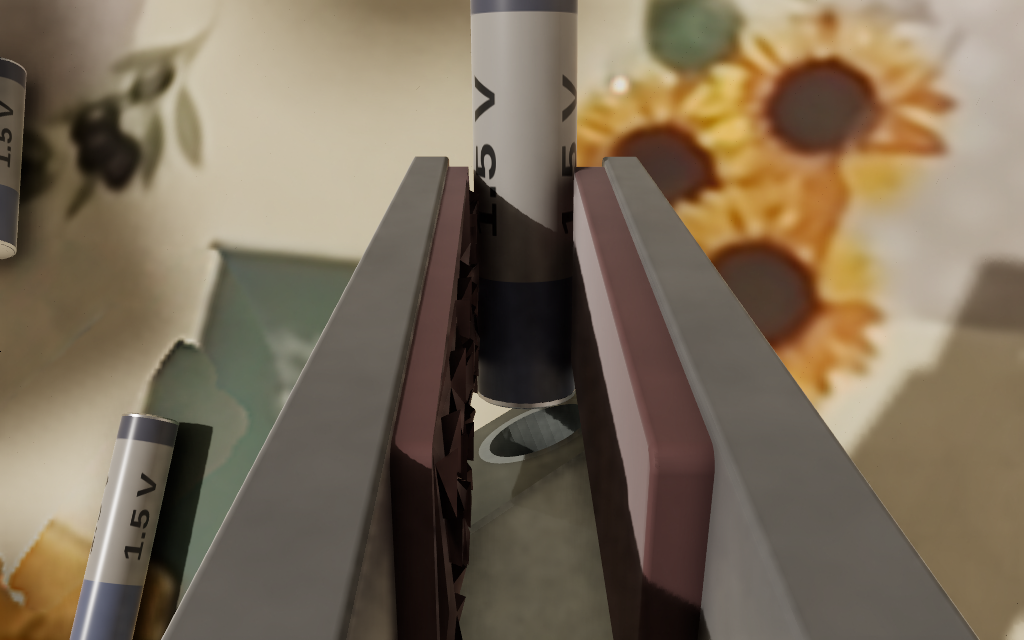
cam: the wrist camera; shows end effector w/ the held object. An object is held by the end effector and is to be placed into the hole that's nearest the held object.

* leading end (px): [526, 404]
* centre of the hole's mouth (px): [538, 429]
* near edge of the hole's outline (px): [546, 447]
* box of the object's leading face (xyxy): [477, 389, 574, 421]
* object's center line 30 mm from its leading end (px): [524, 113]
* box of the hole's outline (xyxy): [489, 404, 588, 456]
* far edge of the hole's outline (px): [532, 413]
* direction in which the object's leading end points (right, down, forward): [0.01, 0.97, 0.24]
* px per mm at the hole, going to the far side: 3.3
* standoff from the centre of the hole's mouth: 3.2 mm
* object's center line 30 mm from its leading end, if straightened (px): [415, 134]
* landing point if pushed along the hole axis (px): [537, 431]

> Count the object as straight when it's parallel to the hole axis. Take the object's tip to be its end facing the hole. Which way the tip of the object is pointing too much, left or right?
It points too much to the left.

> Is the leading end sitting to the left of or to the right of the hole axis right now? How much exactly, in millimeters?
left, 0.3 mm
